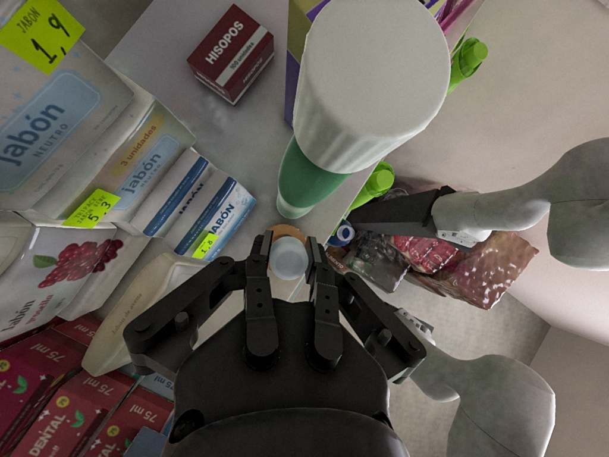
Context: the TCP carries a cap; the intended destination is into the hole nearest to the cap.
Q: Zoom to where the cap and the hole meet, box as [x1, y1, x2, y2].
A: [230, 200, 330, 300]
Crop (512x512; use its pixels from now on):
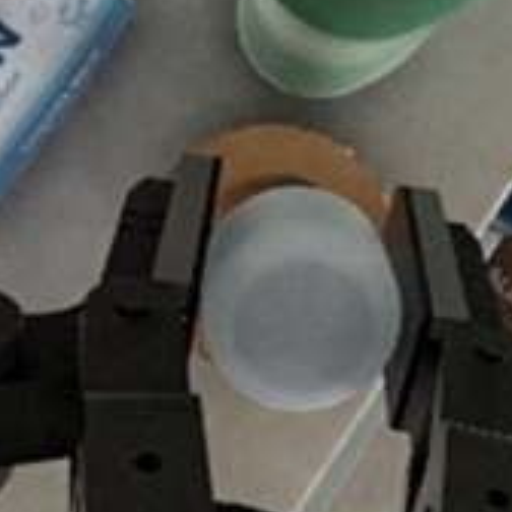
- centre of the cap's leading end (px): [295, 273]
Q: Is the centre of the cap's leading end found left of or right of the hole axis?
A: right
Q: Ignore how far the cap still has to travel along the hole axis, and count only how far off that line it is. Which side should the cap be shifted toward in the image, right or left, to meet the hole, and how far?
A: Left, 1.9 mm
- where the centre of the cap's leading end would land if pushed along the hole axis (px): [282, 247]
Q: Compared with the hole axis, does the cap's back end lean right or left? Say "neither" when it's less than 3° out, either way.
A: neither
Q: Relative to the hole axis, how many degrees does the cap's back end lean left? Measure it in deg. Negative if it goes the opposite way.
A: 1
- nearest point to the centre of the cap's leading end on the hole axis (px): [283, 276]
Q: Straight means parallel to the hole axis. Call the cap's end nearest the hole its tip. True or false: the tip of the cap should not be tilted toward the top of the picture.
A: True
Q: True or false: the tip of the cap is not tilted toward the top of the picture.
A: False
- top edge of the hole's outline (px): [272, 172]
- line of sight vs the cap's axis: 20°
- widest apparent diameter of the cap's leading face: 184 px
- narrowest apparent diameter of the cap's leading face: 170 px
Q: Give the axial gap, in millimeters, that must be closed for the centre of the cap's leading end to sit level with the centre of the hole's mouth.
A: Can't tell exactly when looking along the axis: roughly 19 to 41 mm. A look from the side would settle it.
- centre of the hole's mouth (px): [272, 250]
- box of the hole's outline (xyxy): [193, 173, 349, 327]
